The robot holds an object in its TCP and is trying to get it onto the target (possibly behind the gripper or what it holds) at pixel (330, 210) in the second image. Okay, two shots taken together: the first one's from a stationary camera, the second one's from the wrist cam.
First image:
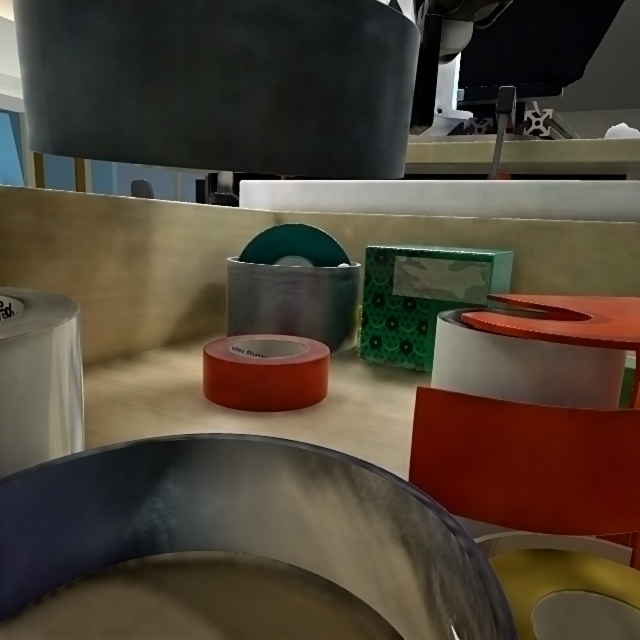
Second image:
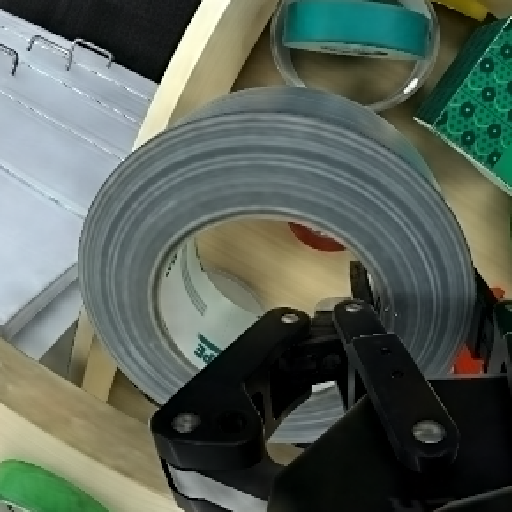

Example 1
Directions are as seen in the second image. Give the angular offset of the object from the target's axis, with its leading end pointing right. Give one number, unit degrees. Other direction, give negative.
-3

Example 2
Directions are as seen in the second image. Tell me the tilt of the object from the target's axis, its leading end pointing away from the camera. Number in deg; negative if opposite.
-7
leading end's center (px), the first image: (229, 163)
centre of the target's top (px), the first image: (267, 347)
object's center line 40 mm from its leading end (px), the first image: (230, 51)
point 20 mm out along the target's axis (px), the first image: (268, 300)
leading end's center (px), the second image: (282, 250)
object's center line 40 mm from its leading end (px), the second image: (270, 307)
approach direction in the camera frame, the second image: [0.00, -0.41, 0.91]
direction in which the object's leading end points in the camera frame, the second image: [-0.03, -0.52, 0.85]
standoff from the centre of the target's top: 74.9 mm
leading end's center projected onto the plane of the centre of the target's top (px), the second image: (301, 202)
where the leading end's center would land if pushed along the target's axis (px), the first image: (228, 343)

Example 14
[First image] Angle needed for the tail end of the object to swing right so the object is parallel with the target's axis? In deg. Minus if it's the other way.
-1
